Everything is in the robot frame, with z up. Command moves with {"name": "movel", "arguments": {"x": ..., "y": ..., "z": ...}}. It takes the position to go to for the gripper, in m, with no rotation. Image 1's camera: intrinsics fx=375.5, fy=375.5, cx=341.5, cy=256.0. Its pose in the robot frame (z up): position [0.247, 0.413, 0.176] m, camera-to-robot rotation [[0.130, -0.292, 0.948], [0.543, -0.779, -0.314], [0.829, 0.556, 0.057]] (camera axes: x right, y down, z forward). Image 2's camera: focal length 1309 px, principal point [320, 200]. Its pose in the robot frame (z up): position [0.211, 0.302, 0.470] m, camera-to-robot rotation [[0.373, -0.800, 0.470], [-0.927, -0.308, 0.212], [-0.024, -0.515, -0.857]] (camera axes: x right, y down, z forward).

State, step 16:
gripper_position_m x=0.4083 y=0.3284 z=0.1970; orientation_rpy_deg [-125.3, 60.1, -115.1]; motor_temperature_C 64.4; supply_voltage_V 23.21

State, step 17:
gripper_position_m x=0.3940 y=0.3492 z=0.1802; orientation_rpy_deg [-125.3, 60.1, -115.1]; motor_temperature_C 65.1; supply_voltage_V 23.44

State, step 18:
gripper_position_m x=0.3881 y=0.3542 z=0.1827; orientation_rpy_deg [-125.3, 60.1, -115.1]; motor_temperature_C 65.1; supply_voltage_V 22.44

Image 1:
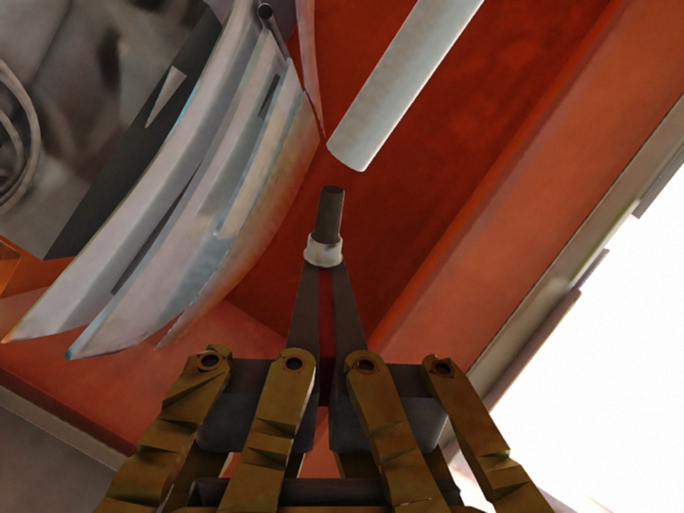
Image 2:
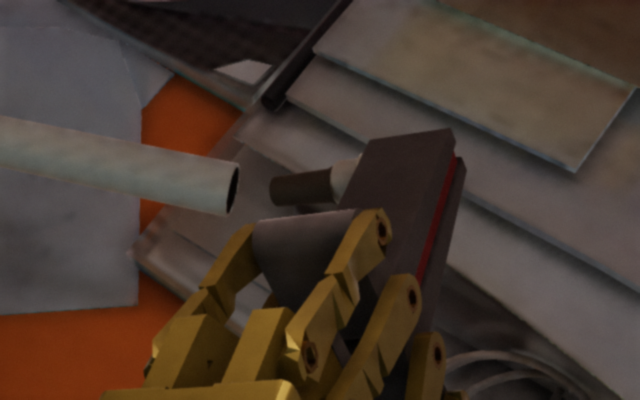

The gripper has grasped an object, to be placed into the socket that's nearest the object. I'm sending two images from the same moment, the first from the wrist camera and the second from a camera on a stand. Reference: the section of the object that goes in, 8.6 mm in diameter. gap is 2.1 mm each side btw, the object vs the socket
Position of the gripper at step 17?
x=0.3940 y=0.3492 z=0.1802
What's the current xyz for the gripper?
x=0.3881 y=0.3542 z=0.1827
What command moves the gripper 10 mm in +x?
{"name": "movel", "arguments": {"x": 0.3981, "y": 0.3542, "z": 0.1827}}
